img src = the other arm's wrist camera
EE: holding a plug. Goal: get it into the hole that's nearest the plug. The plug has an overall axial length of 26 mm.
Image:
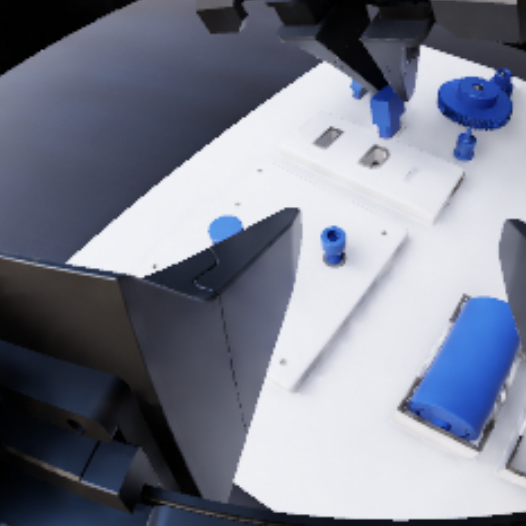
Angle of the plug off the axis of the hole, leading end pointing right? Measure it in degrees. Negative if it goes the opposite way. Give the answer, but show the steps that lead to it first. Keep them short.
Leading end at [391, 132]
20 mm back along its center line: [387, 103]
If it were straight, that would be at [393, 105]
The difference has a component of 6.0 px left
At about 1.7 px/mm, that's 6.0 / 1.7 = 3.5 mm
Its top leans asin(3.5 / 20) = 10° that way, so its leading end points right
Answer: 10

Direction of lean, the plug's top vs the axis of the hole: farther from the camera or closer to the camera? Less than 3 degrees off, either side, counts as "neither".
farther
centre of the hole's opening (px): [375, 157]
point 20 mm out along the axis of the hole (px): [377, 133]
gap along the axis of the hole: 22.4 mm
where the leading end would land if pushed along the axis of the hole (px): [388, 159]
